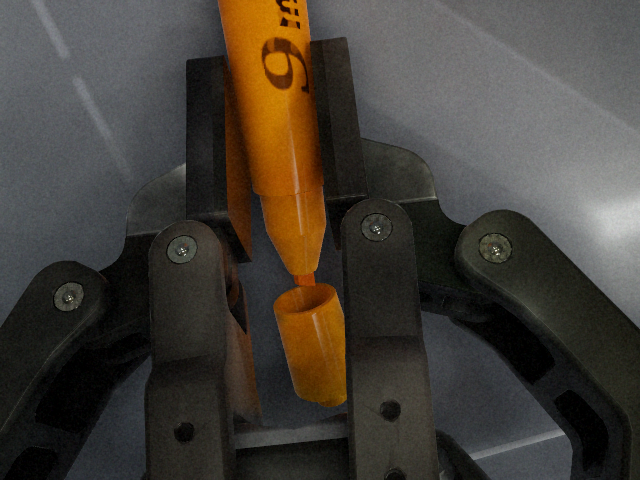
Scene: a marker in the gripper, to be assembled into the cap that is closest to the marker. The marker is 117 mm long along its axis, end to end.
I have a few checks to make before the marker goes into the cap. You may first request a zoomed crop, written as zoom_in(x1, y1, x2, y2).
zoom_in(190, 160, 410, 380)
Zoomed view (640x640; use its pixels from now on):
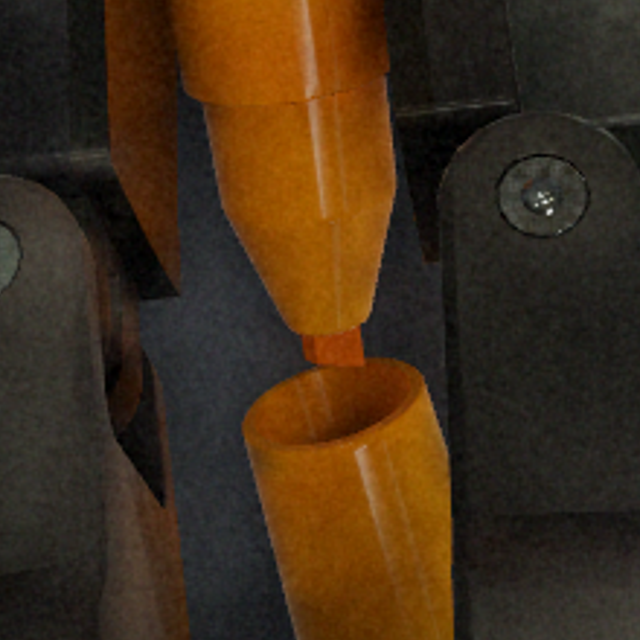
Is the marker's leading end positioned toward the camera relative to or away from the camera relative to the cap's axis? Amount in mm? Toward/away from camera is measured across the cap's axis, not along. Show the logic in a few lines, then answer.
Leading end at (342, 371), cap at (332, 402)
Gap along the axis ≈ 4.1 mm
Pushed straight in, it lands at (354, 413)
Its miss has a component of 17.5 px toward the camera
Scale that way ≈ 5.33 px/mm
Offset = 17.5 / 5.33 = 3.3 mm
=> toward, 3.3 mm
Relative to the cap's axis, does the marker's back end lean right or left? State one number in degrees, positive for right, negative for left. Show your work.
Leading end at (342, 371)
20 mm back along its center line: (307, 143)
If it were straight, that would be at (277, 149)
The difference has a component of 31.0 px right
At about 12.78 px/mm, that's 31.0 / 12.78 = 2.4 mm
Its back end leans asin(2.4 / 20) = 7° that way, so its leading end points left
=> 7
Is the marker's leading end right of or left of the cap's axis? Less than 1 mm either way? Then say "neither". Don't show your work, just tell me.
right
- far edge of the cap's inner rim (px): (322, 369)
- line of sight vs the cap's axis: 64°
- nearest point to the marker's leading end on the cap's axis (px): (319, 360)
